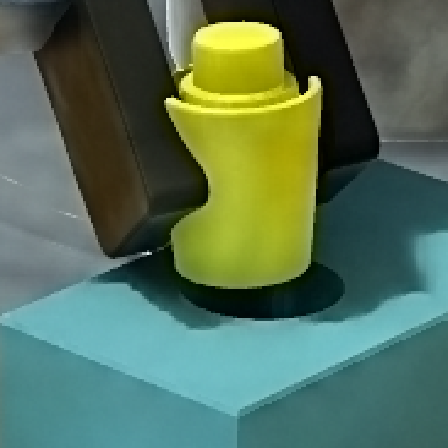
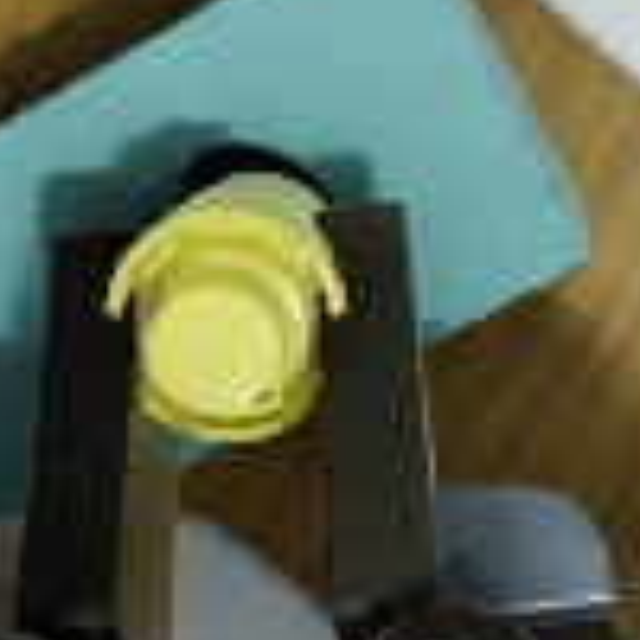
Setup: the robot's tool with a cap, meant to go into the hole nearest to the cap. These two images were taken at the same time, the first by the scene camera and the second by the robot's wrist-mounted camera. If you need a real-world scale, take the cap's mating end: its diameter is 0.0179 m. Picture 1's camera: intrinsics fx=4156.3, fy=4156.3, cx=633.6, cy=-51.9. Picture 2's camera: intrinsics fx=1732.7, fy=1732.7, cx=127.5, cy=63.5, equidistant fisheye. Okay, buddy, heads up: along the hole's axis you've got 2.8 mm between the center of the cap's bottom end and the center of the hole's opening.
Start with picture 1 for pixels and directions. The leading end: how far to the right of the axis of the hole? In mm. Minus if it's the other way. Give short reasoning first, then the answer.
Leading end at (242, 263), hole at (261, 285)
Gap along the axis ≈ 2.8 mm
Pushed straight in, it lands at (242, 286)
Its miss has a component of 19.6 px left
Scale that way ≈ 8.9 px/mm
Offset = 19.6 / 8.9 = 2.2 mm
Final answer: -2.2
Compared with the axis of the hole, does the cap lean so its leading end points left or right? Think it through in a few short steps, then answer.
Leading end at (242, 263)
20 mm back along its center line: (238, 96)
If it were straight, that would be at (247, 98)
The difference has a component of 9.3 px left
At about 9.05 px/mm, that's 9.3 / 9.05 = 1.0 mm
Its tail end leans asin(1.0 / 20) = 3° that way, so its leading end points right
Final answer: right
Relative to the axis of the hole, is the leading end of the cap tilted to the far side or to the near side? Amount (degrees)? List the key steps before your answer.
Leading end at (242, 263)
20 mm back along its center line: (238, 96)
If it were straight, that would be at (247, 98)
The difference has a component of 1.8 px to the far side
At about 3.26 px/mm, that's 1.8 / 3.26 = 0.6 mm
Its tail end leans asin(0.6 / 20) = 2° that way, so its leading end points to the near side
Final answer: near side, 2°
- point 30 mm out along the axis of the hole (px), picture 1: (269, 36)
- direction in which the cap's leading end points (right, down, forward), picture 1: [0.00, 0.95, 0.30]
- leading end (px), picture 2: (259, 258)
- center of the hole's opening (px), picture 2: (240, 247)
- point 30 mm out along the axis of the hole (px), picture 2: (167, 328)
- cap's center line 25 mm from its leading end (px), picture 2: (217, 342)
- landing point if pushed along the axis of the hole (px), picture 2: (264, 252)
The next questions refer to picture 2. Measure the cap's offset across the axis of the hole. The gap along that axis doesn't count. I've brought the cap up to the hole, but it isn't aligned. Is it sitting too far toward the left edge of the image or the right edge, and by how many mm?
The right edge, 2.2 mm
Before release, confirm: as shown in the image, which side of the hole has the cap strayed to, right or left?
Right
